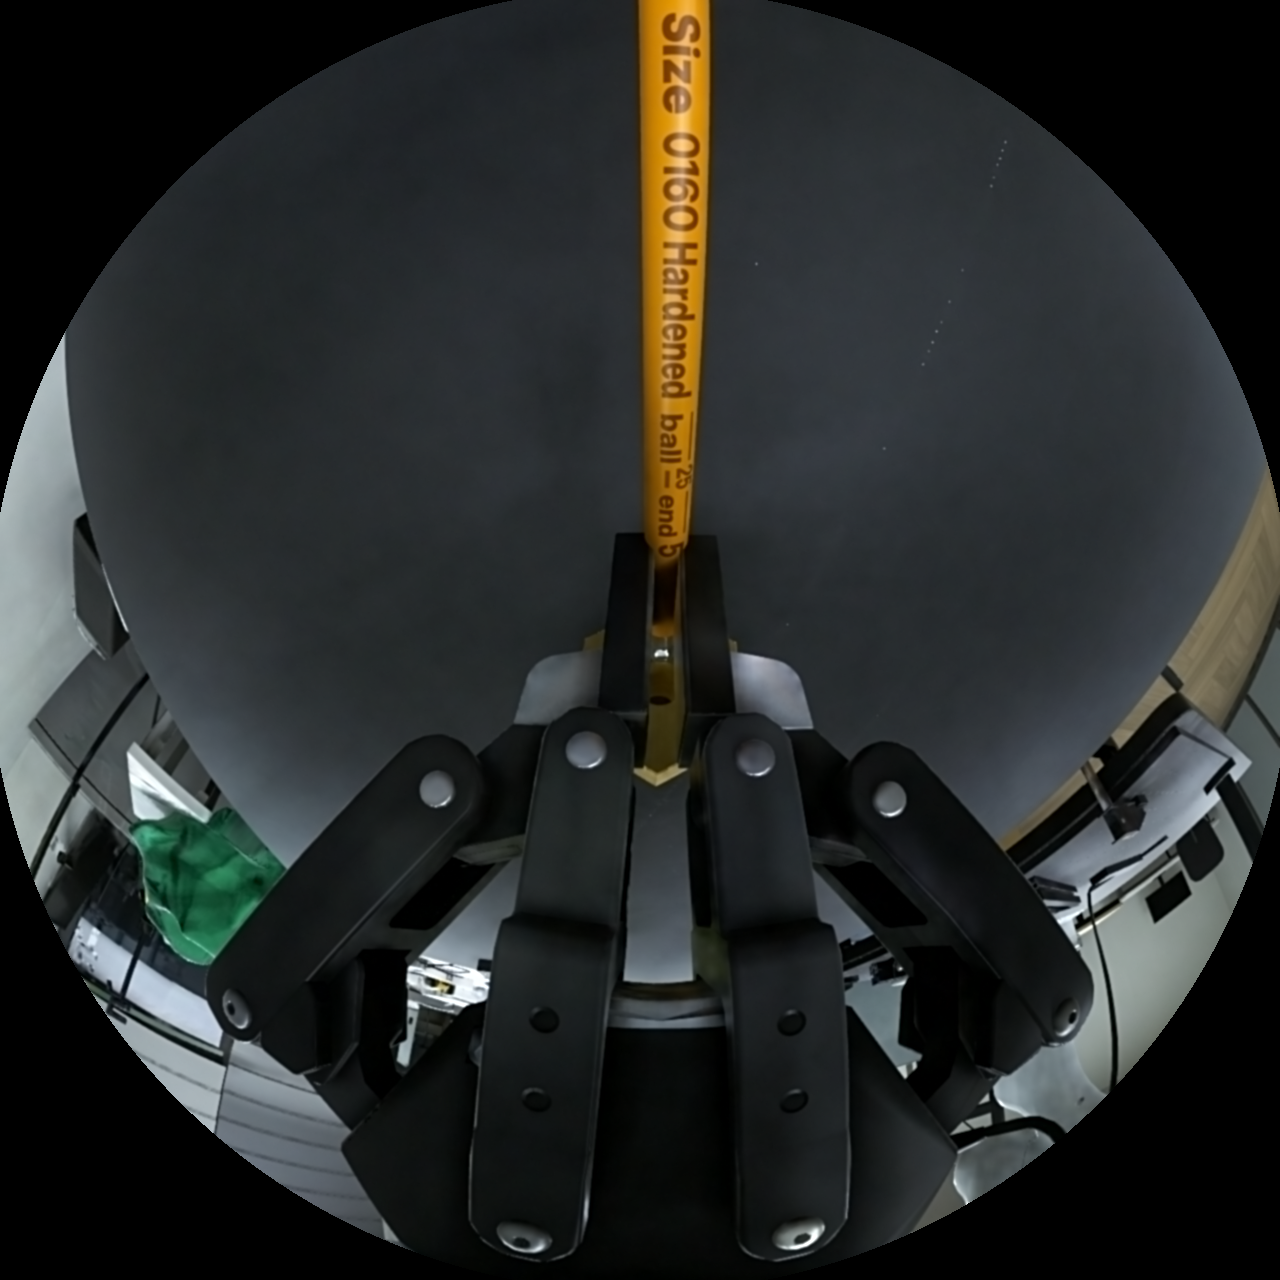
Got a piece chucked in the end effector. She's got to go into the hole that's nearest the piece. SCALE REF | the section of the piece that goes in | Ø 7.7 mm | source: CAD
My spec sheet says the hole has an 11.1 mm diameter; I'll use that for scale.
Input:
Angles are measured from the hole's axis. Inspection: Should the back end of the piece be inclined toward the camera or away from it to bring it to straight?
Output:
The back end should be inclined 14° toward the camera.

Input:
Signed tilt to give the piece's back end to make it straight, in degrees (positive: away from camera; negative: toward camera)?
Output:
-14°

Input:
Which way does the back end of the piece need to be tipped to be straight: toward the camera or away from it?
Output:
The back end needs to be tipped toward the camera.

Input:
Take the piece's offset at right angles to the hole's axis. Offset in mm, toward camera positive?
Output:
-6.2 mm
